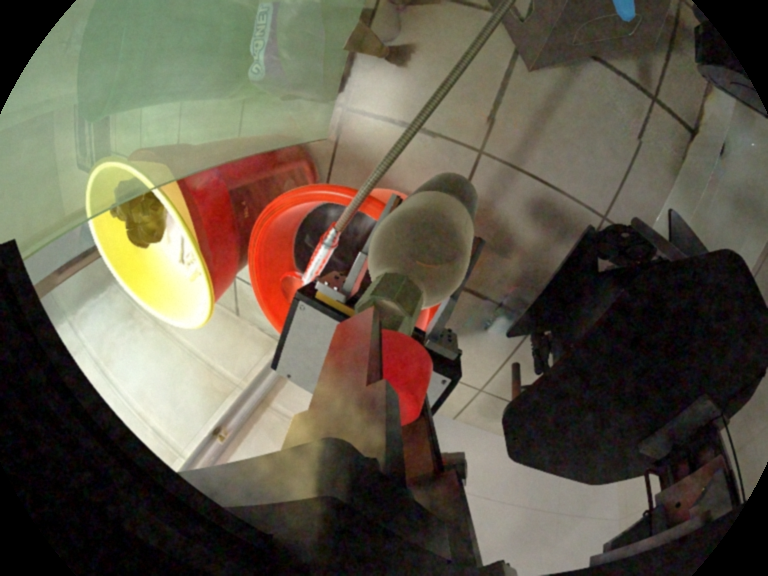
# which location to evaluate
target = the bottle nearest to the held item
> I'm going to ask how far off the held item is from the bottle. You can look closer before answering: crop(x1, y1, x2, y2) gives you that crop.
crop(310, 210, 500, 400)
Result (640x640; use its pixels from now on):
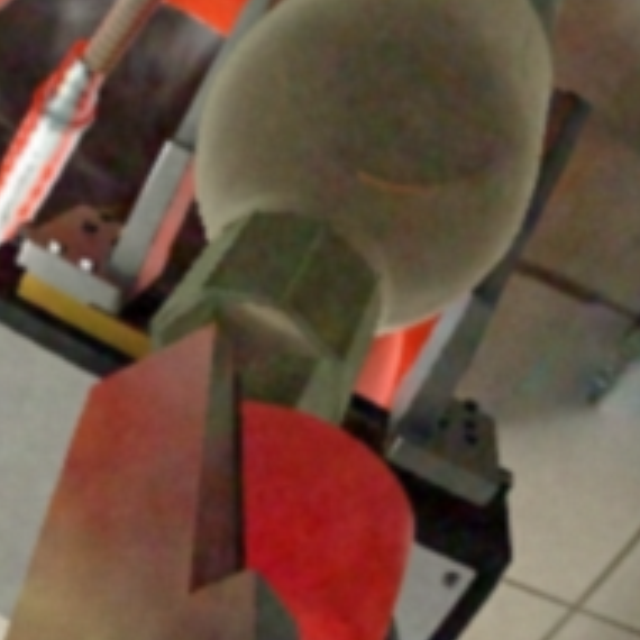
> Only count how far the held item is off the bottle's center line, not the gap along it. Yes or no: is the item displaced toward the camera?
No
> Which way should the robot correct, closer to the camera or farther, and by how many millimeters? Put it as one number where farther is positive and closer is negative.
-4 mm
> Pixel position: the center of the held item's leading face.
x=283, y=498
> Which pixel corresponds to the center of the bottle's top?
x=243, y=376
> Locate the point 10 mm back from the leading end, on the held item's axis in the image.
x=255, y=560
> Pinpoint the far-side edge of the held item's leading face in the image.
x=245, y=568
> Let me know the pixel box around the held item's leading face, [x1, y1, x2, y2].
[161, 394, 413, 586]
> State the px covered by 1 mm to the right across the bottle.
8.3
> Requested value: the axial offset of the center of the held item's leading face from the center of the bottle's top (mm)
11 mm
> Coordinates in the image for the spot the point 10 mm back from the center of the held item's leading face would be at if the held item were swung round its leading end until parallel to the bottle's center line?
x=256, y=560
